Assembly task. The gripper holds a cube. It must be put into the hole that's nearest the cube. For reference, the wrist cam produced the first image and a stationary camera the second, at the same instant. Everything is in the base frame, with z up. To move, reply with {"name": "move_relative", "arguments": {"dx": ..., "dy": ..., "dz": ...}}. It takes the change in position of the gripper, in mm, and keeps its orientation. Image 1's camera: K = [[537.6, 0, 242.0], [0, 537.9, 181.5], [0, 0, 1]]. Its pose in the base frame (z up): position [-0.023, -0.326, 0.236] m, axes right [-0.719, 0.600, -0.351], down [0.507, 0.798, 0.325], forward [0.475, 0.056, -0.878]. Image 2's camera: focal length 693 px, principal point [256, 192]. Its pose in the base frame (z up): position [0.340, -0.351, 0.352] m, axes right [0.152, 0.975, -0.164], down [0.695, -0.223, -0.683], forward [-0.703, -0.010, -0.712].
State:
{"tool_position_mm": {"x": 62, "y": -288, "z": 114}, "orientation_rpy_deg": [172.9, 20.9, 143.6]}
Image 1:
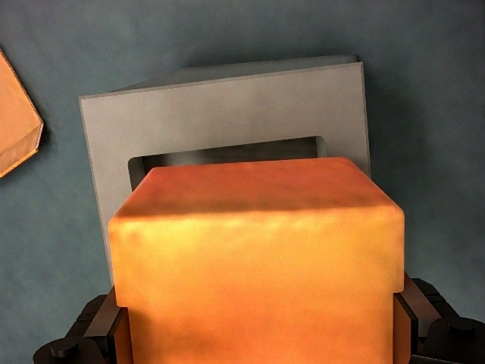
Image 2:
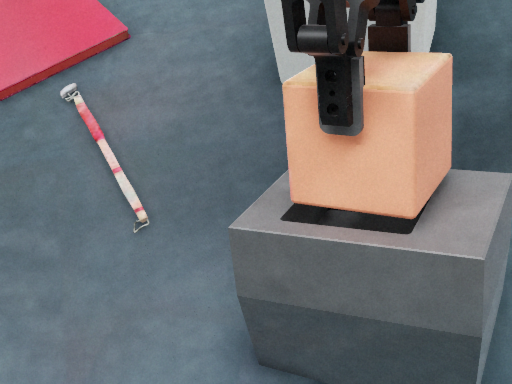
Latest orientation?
[172.9, 20.9, 143.6]

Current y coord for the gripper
-288 mm
